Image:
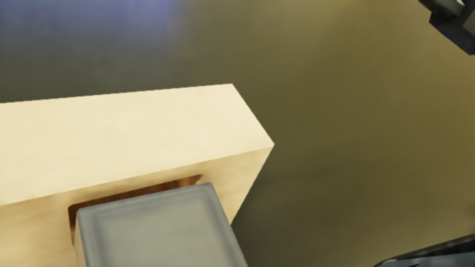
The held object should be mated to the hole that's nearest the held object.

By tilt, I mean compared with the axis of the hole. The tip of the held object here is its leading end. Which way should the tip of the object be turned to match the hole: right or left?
Left
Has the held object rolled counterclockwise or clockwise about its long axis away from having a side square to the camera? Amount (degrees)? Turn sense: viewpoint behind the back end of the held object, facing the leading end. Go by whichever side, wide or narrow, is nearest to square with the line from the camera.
clockwise, 17 degrees
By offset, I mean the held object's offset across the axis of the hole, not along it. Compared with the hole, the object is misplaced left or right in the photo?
Right
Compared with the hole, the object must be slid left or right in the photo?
Left
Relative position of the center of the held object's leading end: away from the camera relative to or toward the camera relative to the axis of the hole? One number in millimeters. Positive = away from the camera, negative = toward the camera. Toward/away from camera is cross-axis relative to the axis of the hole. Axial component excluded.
-6.6
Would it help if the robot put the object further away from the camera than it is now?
Yes
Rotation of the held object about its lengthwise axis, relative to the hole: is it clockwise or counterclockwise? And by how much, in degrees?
clockwise, 3 degrees
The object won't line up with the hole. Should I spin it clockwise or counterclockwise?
Spin it 3° counterclockwise.
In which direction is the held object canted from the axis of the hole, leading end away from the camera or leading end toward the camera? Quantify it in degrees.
toward, 6 degrees
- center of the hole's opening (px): (139, 209)
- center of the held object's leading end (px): (144, 210)
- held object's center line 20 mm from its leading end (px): (159, 258)
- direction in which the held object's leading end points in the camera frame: [-0.40, -0.79, 0.47]
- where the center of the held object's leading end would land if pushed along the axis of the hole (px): (141, 200)
